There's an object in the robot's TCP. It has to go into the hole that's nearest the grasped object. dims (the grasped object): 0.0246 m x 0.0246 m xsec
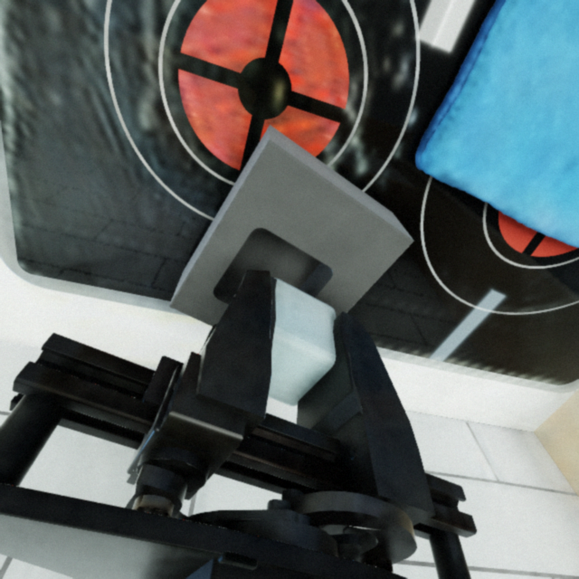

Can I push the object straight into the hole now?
No. Swing the object's tail end 5 deg right and 3 deg to the near side, pivoting on its leading end. Turn it 2 deg clockwise, as seen from its tail end. Shift the object 4.0 mm left and 9.6 mm to the near side. Then guide it straight in.
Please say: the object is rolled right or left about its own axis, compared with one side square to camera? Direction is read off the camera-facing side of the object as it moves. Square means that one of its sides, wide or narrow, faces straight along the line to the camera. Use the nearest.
Right
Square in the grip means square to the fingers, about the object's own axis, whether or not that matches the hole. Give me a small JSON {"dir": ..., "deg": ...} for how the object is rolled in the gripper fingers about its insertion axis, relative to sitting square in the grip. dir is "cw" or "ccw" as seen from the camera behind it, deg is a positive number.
{"dir": "cw", "deg": 2}
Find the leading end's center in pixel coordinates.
(285,315)
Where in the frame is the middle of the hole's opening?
(272,283)
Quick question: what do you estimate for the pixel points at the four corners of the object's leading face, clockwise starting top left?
(272,272), (337,307), (296,350), (236,322)
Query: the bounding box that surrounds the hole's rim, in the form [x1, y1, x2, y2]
[209, 223, 337, 332]
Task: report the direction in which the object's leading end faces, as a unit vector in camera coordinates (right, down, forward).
[0.04, -0.59, 0.80]
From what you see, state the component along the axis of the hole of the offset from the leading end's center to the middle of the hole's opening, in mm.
4.5 mm
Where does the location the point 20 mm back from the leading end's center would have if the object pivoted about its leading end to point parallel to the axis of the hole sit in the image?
(288,358)
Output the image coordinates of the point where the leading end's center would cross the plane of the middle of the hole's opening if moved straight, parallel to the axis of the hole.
(285,307)
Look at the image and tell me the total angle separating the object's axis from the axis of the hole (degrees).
6 deg
